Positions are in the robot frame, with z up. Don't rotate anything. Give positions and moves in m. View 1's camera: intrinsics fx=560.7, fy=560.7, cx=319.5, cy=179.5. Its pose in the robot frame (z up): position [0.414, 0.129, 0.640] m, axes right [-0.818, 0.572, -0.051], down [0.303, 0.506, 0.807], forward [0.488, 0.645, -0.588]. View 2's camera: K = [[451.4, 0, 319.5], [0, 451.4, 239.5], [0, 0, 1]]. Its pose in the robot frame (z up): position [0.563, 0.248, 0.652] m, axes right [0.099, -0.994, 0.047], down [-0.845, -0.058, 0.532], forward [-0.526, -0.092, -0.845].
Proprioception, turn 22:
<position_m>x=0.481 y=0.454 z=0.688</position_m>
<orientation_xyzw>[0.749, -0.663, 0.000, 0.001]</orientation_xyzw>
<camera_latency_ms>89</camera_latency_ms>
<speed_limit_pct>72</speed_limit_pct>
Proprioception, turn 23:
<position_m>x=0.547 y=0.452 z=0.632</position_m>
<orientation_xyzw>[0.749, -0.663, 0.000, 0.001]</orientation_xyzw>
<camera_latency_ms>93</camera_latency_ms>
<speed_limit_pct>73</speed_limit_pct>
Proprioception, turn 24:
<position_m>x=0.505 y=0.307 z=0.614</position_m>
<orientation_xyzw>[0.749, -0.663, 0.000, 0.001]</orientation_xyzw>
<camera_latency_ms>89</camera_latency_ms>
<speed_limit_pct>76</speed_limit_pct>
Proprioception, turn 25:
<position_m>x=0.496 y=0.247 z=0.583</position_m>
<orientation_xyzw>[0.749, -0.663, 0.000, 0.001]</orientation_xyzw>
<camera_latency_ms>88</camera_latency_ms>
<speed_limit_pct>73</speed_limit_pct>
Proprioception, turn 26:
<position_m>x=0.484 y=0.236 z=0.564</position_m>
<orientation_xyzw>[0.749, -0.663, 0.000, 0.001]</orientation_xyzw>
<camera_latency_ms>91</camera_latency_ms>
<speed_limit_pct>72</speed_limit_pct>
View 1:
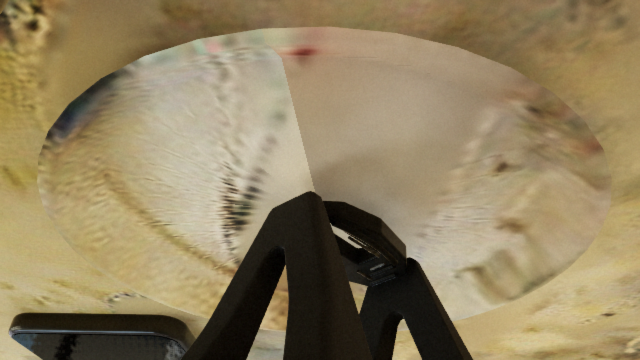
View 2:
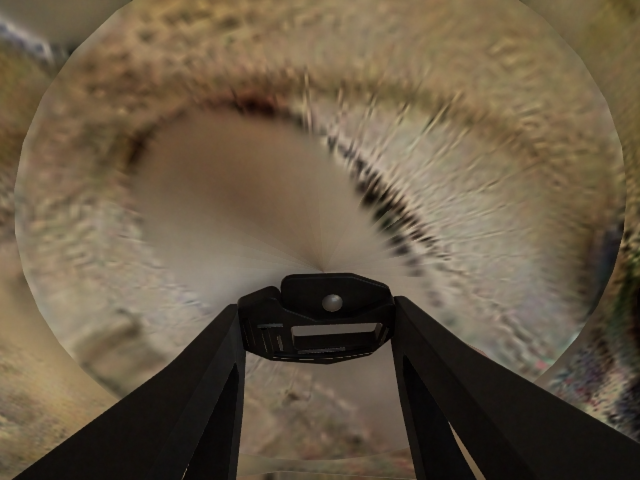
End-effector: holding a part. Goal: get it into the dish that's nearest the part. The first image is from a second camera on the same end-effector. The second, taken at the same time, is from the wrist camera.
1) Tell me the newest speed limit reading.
72%

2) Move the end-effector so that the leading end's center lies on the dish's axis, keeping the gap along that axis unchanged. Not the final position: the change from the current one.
x=0.007 y=0.000 z=0.000

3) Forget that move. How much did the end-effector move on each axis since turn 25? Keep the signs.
x=-0.012 y=-0.011 z=-0.019
